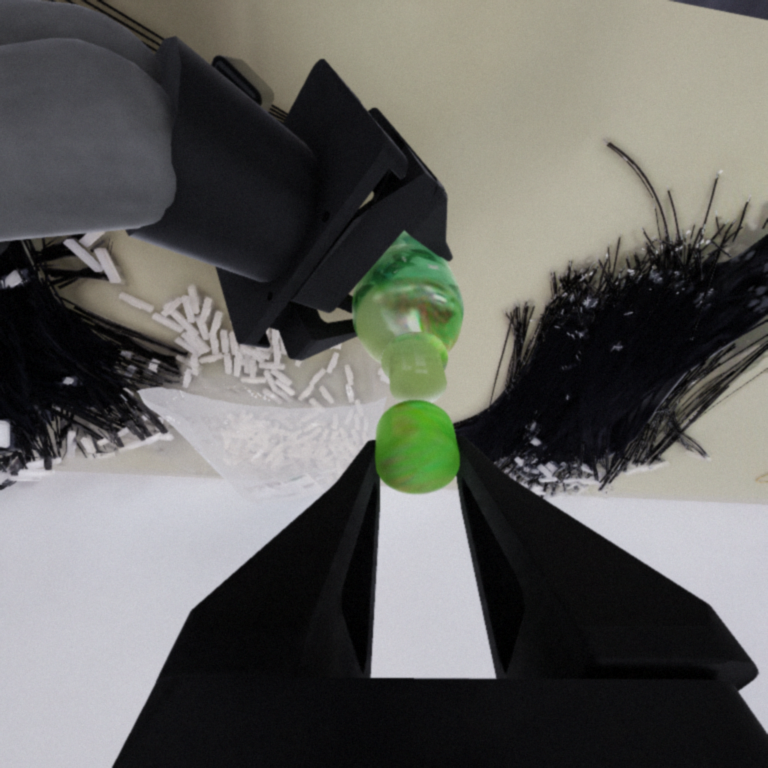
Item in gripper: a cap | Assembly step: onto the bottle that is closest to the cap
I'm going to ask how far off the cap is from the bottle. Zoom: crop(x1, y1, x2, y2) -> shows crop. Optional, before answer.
crop(330, 340, 540, 550)
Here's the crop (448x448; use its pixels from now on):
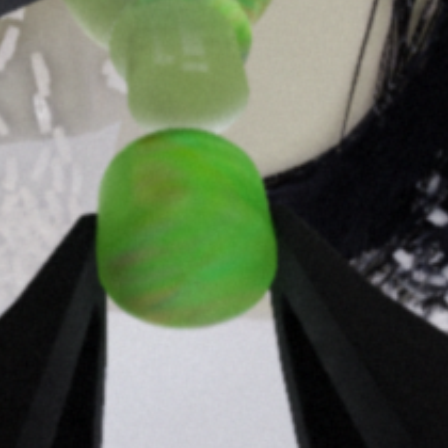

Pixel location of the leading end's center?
(180, 194)

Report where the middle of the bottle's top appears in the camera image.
(188, 99)

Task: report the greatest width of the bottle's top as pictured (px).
123 px

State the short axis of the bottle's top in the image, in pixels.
89 px

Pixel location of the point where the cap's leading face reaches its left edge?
(99, 202)

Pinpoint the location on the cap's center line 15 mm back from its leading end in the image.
(185, 252)

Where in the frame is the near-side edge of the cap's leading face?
(171, 126)

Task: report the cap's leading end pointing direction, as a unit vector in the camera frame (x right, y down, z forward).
[0.03, -0.50, 0.87]

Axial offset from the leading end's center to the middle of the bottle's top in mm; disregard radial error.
18.9 mm

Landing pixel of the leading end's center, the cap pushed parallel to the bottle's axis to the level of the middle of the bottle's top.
(172, 122)

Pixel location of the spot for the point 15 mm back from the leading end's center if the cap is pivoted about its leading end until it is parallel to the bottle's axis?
(187, 264)

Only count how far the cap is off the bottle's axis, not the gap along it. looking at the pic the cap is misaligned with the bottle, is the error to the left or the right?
to the left

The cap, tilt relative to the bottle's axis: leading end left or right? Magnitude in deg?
0 degrees

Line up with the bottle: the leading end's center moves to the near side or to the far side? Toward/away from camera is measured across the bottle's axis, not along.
near side

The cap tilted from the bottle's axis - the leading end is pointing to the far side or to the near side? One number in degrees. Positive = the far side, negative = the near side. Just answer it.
12

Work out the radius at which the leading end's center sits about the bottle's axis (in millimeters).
7.1 mm
